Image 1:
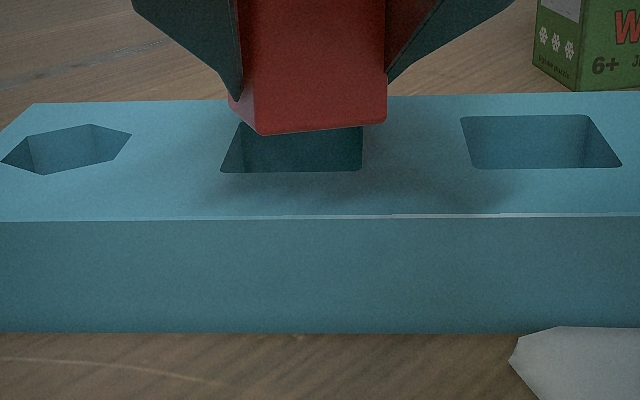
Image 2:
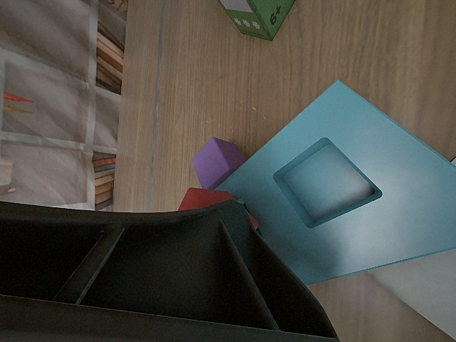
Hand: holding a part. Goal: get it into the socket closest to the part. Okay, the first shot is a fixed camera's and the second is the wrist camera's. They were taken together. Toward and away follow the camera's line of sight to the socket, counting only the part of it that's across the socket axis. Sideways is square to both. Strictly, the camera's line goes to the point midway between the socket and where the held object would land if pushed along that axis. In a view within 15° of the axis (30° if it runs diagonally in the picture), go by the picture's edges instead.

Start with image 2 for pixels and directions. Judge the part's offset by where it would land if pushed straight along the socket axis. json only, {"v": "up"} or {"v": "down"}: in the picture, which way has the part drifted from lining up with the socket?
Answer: {"v": "up"}
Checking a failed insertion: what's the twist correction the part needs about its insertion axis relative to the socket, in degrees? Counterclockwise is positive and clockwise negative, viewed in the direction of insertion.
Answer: -23°
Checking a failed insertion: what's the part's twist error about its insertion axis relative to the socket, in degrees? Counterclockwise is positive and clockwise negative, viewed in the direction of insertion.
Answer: 23°
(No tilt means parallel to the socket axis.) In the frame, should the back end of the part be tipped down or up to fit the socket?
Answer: down
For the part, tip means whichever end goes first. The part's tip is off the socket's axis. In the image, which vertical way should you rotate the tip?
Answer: Up
